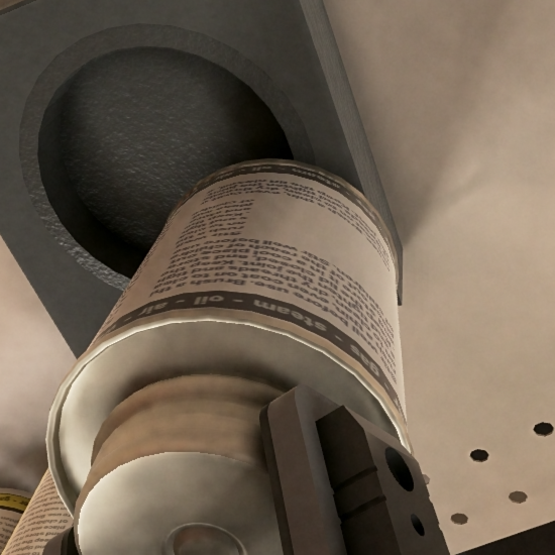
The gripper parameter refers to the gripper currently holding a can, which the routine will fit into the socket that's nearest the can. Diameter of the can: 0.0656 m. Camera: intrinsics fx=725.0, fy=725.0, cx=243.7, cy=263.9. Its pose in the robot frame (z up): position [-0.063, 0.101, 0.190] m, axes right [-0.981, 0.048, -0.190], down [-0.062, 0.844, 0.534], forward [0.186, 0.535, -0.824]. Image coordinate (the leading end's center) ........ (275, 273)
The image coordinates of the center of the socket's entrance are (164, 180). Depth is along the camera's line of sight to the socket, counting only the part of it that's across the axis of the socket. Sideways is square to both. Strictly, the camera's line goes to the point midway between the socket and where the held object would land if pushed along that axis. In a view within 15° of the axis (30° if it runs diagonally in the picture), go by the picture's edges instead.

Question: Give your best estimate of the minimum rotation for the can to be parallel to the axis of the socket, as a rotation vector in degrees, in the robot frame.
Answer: [-7, 3, 0]
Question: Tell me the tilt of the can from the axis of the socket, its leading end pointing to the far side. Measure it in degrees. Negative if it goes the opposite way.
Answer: +7
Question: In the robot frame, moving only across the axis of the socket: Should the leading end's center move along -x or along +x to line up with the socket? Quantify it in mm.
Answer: +x, 30 mm
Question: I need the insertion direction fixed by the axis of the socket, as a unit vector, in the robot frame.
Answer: [0.00, 0.00, -1.00]
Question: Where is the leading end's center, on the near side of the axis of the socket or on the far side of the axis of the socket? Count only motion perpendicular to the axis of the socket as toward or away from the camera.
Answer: Far side
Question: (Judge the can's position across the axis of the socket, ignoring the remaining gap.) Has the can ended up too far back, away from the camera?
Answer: Yes
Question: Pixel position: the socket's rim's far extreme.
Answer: (128, 278)
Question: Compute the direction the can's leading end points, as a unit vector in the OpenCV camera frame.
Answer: [0.15, -0.44, 0.89]
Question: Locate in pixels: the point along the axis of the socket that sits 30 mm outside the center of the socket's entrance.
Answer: (128, 236)
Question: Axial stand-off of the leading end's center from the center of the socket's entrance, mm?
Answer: 5 mm
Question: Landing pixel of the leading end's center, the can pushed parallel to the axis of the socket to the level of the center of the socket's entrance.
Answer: (278, 264)
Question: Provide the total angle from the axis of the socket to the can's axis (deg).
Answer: 7 degrees
